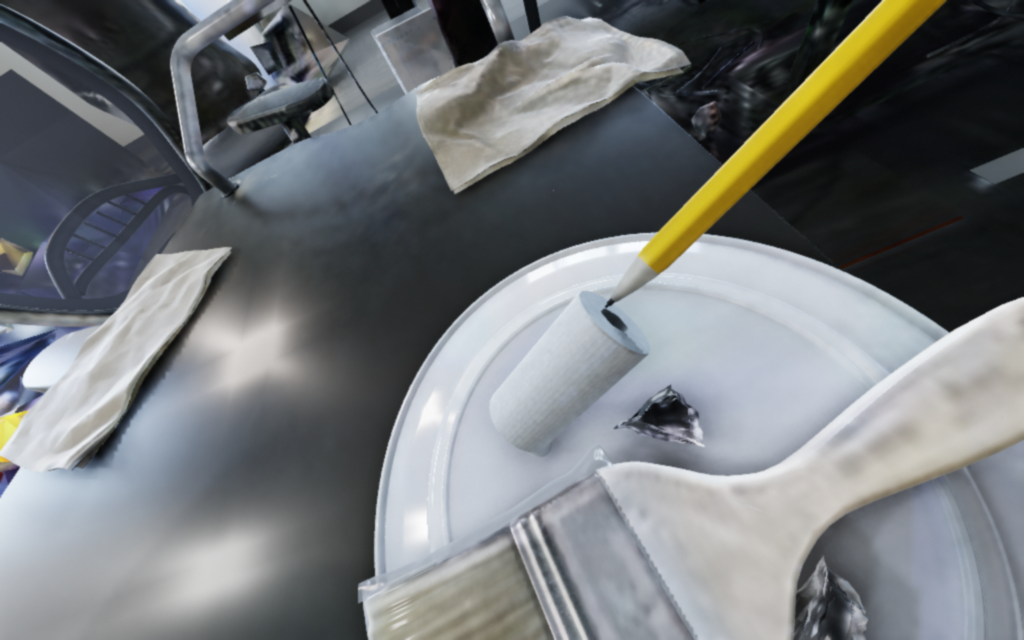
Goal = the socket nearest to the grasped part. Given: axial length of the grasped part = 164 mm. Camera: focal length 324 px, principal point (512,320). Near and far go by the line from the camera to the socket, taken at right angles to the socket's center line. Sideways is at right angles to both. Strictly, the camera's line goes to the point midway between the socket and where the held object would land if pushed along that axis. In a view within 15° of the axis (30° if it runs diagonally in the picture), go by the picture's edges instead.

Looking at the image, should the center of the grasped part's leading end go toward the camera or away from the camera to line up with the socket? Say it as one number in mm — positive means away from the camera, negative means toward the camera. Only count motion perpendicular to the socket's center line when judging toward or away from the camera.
-0.2
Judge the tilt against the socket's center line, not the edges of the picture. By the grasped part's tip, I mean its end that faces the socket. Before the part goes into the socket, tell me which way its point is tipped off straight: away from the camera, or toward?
Toward
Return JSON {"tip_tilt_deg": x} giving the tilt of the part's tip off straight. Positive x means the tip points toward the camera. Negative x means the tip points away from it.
{"tip_tilt_deg": 5}
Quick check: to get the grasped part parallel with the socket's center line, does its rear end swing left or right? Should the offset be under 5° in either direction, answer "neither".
neither
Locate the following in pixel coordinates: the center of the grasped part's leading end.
(605,307)
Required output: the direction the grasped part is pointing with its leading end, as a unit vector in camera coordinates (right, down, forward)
[-0.59, 0.69, 0.41]
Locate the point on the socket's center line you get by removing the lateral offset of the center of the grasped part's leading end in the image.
(617,317)
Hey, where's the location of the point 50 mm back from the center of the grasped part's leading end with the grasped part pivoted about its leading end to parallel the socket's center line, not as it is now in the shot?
(804,91)
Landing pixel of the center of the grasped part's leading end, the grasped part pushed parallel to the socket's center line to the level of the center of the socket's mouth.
(603,309)
